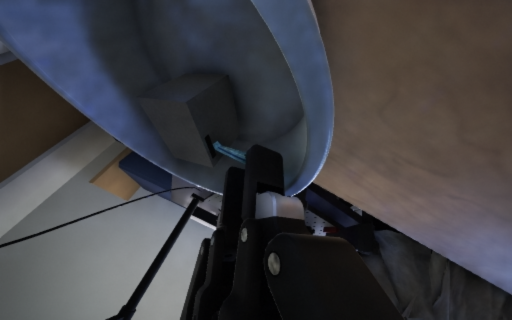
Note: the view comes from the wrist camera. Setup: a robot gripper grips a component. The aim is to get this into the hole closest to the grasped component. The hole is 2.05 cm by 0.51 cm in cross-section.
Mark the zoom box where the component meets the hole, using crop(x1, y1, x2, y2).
crop(180, 90, 280, 190)
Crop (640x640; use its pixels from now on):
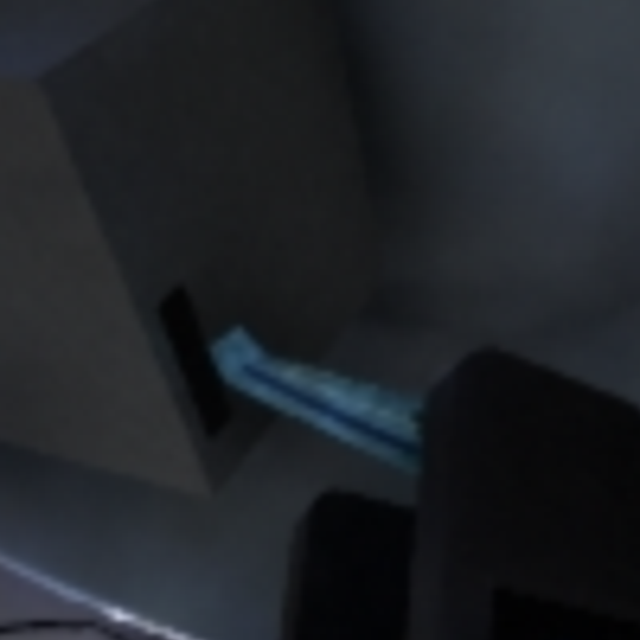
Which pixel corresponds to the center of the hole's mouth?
x=197, y=366
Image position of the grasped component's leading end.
x=213, y=351
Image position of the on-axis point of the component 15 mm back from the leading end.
x=322, y=398
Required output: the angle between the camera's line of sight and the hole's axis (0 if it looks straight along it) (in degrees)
54
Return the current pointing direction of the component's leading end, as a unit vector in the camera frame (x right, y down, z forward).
[-0.88, -0.37, 0.30]
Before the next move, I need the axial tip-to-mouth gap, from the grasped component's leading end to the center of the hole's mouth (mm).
3
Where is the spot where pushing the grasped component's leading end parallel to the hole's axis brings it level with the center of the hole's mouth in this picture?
x=193, y=347
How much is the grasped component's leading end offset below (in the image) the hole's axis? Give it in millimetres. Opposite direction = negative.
-2
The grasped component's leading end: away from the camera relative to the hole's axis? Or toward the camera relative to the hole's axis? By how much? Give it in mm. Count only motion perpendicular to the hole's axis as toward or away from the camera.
1 mm toward
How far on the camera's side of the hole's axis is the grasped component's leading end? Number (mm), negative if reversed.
1
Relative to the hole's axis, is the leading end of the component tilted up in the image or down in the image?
up
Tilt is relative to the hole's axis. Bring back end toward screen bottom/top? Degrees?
Toward screen top, 10°
